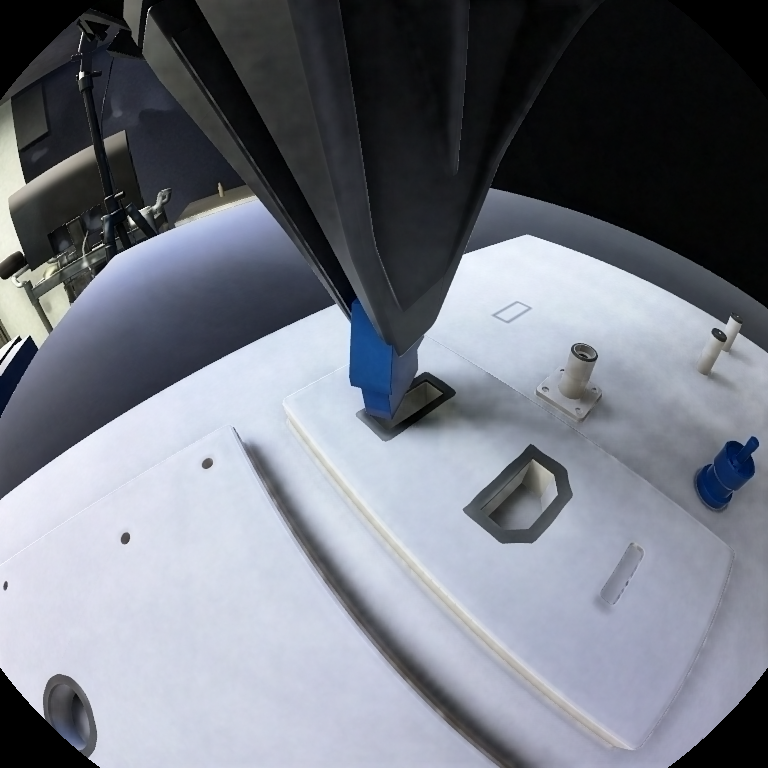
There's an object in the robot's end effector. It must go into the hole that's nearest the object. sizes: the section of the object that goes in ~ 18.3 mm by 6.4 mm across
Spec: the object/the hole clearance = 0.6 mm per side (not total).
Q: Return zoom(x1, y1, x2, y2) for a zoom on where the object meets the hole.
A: zoom(330, 330, 480, 480)
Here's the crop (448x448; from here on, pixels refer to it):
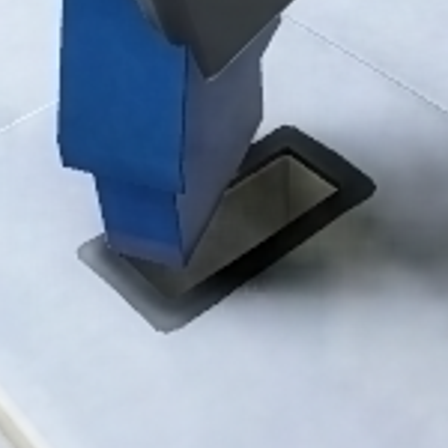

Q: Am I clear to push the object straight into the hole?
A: No. Twist the object 29° clockwise, as seen from its tail end. Move the object 3.3 mm to the right. Then push it straight in.

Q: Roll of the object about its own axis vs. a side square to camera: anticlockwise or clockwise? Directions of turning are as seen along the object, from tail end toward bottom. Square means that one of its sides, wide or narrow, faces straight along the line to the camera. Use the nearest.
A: Clockwise
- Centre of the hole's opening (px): [232, 218]
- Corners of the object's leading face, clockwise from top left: [195, 104], [264, 117], [184, 269], [107, 249]
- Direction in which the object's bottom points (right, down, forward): [0.10, 0.73, 0.67]
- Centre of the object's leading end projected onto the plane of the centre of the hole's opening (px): [194, 219]
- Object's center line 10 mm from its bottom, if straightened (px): [182, 83]
